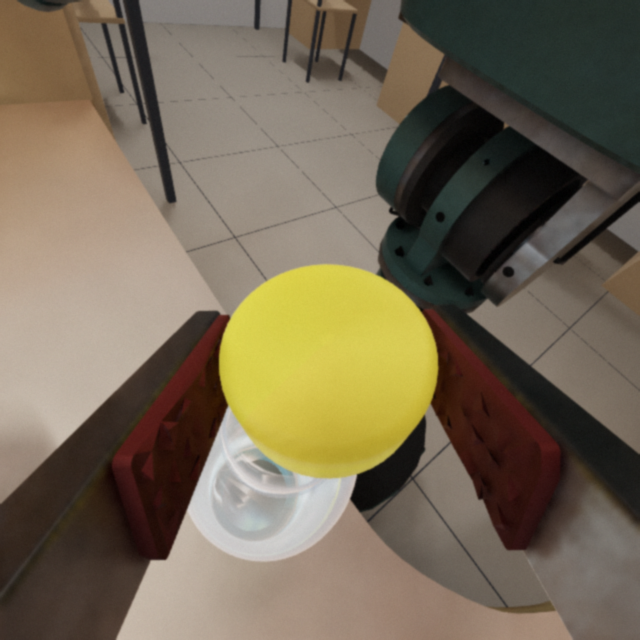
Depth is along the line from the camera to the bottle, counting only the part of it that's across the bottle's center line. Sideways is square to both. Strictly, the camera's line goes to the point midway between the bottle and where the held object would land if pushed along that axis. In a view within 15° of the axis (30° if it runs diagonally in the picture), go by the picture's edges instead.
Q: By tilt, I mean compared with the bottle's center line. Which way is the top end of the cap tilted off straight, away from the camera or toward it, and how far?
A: Toward the camera, 6 degrees
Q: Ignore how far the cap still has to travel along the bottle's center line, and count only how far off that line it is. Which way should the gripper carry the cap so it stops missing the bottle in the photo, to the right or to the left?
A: It should carry it to the left.
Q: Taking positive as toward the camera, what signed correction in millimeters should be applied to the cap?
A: +3.6 mm
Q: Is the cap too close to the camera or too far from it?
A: Too far
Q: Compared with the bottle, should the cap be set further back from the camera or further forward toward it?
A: Further forward
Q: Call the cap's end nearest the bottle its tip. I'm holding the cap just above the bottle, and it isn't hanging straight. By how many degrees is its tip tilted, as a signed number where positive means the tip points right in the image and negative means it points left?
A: 11°
